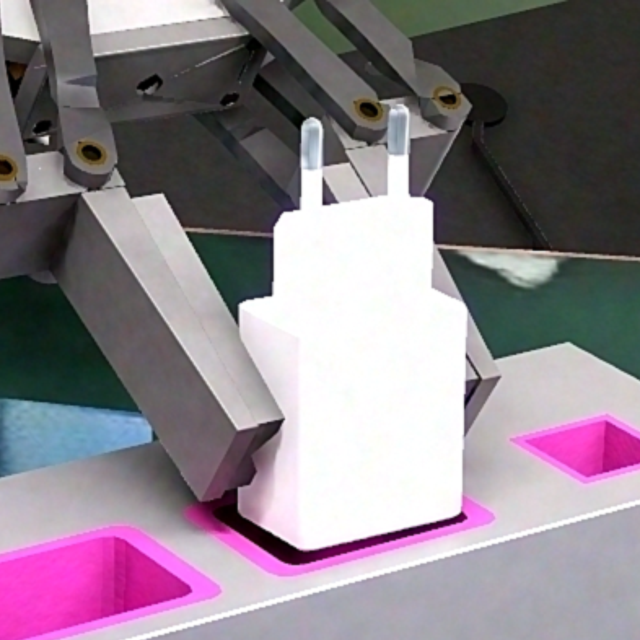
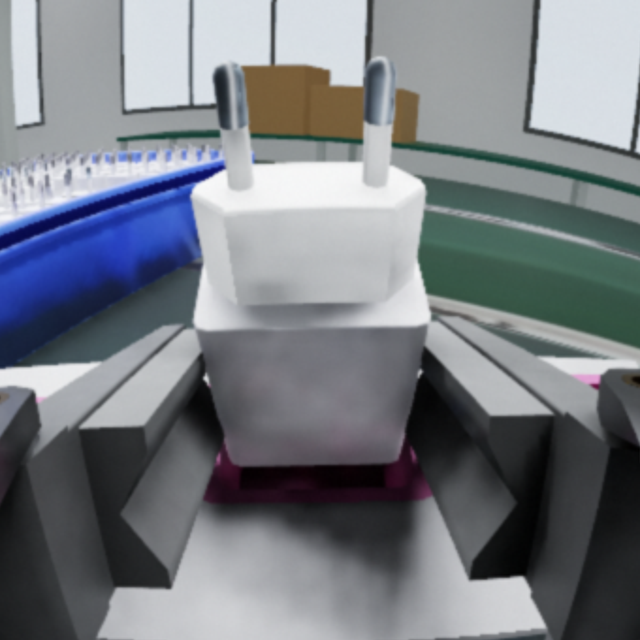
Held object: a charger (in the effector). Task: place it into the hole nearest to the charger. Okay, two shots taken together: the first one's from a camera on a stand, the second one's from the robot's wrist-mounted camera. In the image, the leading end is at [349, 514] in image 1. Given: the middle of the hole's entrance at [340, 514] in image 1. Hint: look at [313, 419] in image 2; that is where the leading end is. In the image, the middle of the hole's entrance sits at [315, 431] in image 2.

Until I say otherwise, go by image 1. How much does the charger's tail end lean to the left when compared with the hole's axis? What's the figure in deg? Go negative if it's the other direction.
1
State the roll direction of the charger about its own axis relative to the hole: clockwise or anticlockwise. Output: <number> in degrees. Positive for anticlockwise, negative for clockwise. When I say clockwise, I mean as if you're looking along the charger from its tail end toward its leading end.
-1
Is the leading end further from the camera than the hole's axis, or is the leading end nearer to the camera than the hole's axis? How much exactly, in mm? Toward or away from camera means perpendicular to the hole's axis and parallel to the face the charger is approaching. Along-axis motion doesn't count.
2.1 mm nearer
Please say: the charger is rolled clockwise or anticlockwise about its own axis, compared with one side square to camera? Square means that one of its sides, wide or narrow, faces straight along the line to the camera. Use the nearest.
anticlockwise
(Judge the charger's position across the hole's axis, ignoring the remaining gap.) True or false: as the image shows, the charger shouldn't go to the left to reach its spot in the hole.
False
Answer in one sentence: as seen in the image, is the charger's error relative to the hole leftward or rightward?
Its error is rightward.
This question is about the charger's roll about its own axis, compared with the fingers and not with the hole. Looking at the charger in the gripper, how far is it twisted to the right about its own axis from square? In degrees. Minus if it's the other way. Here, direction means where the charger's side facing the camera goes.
0
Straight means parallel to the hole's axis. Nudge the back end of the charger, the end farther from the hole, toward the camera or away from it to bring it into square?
Toward the camera
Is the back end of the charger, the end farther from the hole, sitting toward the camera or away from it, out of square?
Away from it
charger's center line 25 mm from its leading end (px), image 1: [351, 391]
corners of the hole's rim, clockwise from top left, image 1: [205, 510], [386, 464], [474, 519], [290, 568]
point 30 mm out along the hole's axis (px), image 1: [344, 371]
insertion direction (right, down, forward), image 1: [-0.04, 0.91, 0.41]
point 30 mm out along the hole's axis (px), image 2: [317, 334]
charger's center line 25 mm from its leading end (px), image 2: [312, 344]
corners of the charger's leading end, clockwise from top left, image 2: [235, 379], [390, 375], [401, 465], [228, 468]
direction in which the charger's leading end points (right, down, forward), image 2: [0.05, 0.54, 0.84]
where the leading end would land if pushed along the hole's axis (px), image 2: [313, 422]
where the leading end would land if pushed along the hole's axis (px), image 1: [349, 519]
